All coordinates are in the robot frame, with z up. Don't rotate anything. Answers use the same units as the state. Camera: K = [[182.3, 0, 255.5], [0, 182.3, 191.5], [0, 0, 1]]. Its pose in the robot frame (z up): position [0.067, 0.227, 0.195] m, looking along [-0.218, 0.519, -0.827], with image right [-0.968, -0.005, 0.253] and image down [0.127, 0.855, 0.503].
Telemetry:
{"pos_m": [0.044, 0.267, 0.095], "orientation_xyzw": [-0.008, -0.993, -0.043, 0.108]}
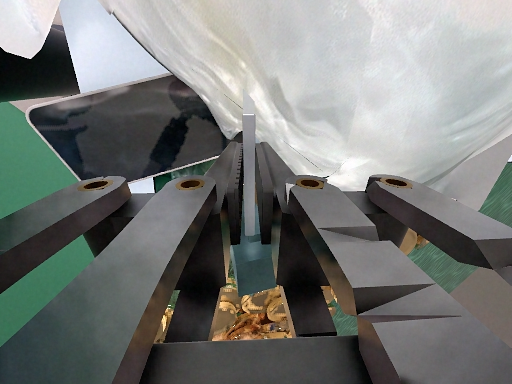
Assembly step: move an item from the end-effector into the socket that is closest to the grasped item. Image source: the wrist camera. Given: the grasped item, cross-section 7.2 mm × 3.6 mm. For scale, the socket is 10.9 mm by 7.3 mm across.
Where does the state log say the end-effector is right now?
[0.044, 0.267, 0.095]

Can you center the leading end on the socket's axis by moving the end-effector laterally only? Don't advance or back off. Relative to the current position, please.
[-0.004, 0.000, 0.003]
